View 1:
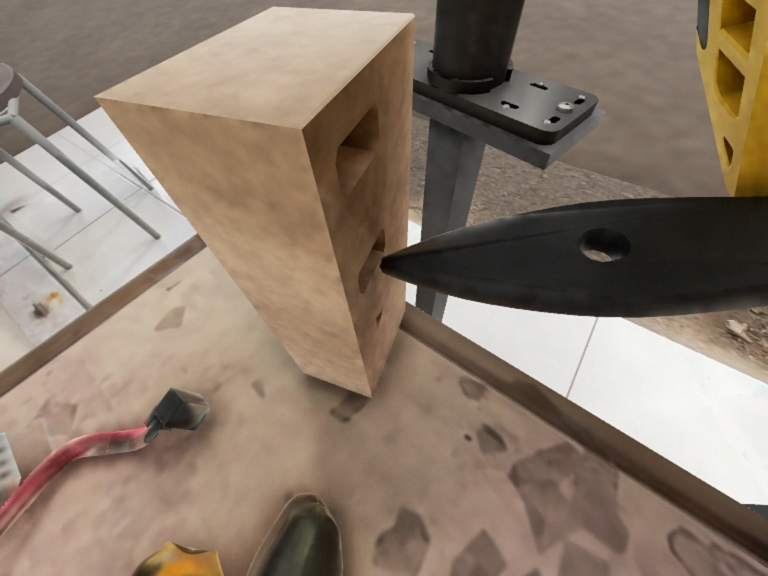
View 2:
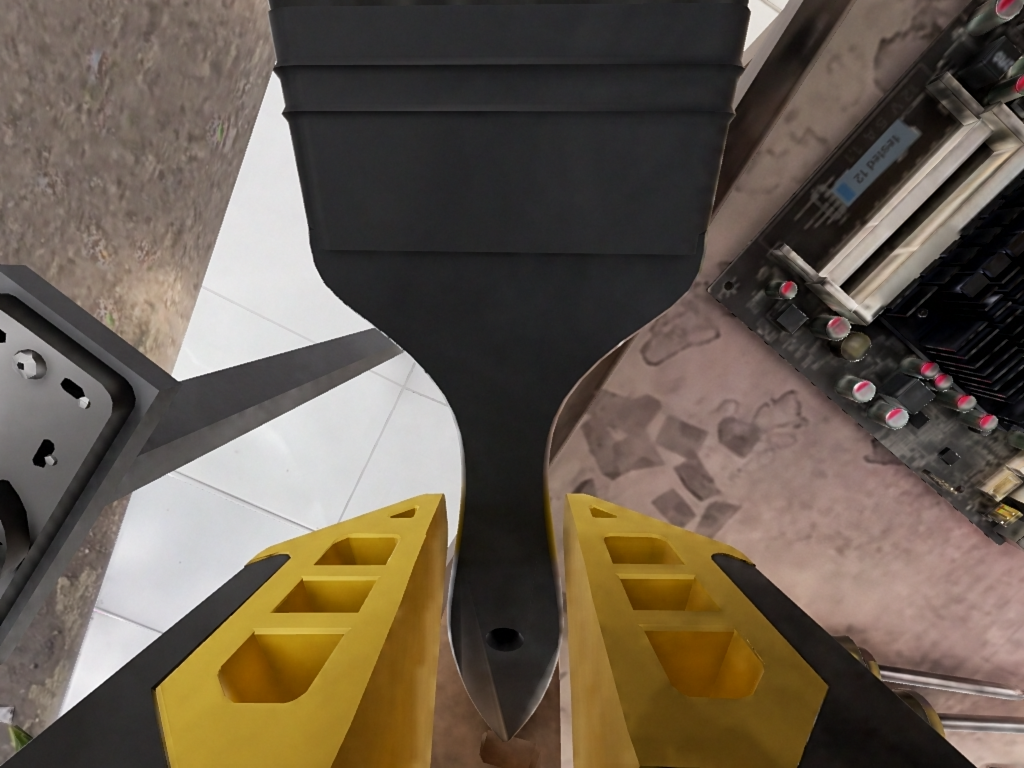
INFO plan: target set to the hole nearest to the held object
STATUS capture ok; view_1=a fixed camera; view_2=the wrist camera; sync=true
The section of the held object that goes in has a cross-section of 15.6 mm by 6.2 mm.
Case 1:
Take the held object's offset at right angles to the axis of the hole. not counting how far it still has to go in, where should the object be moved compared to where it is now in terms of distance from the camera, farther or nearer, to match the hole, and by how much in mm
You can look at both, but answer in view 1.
nearer, 4.6 mm
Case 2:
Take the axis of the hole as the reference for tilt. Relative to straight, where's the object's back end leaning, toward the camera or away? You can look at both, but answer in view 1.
It's leaning toward the camera.
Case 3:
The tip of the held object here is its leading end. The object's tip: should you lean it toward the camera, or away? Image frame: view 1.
toward
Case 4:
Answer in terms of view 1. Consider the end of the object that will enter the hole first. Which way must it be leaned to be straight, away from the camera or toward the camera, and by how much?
Toward the camera, 3.1°
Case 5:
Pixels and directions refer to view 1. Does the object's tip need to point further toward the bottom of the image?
No
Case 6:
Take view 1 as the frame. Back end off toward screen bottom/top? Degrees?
Toward screen top, 16.3°
